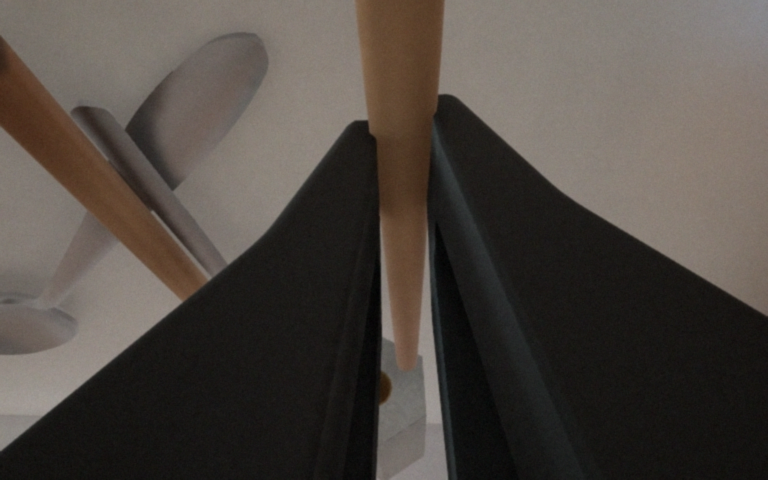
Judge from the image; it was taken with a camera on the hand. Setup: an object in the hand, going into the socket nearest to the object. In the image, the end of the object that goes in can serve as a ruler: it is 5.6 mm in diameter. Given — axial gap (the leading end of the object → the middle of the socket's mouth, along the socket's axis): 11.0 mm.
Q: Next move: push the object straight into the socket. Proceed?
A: No. Move the object 8.2 mm left and 3.1 mm toward the bottom of the picture. Then push it straight in.
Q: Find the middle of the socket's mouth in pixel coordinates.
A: (372, 387)
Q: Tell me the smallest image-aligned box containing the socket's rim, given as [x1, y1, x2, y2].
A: [354, 370, 389, 405]
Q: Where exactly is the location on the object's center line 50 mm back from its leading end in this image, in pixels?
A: (405, 279)
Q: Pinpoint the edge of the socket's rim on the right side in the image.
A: (390, 387)
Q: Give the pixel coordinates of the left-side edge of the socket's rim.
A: (354, 387)
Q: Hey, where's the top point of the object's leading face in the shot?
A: (406, 352)
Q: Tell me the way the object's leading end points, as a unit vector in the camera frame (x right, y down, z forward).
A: [0.03, 0.42, 0.91]
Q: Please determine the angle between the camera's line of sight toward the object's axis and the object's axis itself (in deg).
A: 15°
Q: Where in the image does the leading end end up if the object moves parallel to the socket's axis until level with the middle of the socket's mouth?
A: (407, 374)
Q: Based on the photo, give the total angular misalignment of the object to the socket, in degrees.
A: 0°
